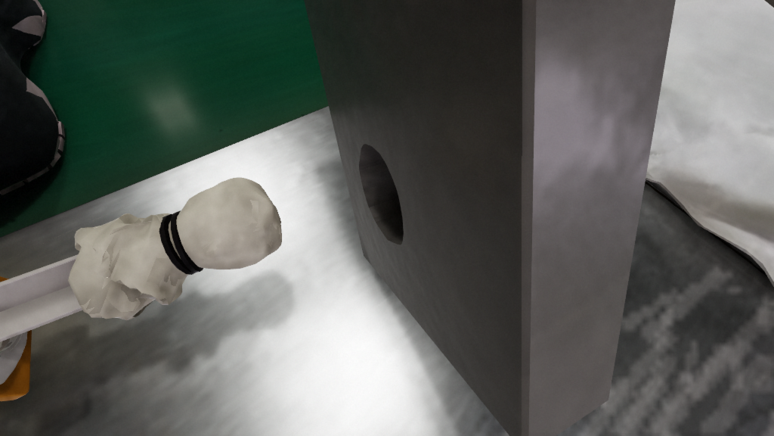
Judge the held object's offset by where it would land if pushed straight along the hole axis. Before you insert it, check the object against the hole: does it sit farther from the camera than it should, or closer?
Farther
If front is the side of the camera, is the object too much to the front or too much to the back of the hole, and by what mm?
Too much to the back, 3 mm.
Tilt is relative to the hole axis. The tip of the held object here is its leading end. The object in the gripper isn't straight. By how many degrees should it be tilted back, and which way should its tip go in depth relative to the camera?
7°, tip away from the camera
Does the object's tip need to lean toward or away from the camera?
It needs to lean away from the camera.
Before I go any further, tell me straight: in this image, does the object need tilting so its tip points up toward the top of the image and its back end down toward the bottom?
No
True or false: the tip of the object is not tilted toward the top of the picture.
False
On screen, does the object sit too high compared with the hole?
Yes
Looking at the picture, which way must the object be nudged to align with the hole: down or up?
Down
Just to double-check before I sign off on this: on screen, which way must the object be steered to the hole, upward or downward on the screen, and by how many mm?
Downward, 4 mm
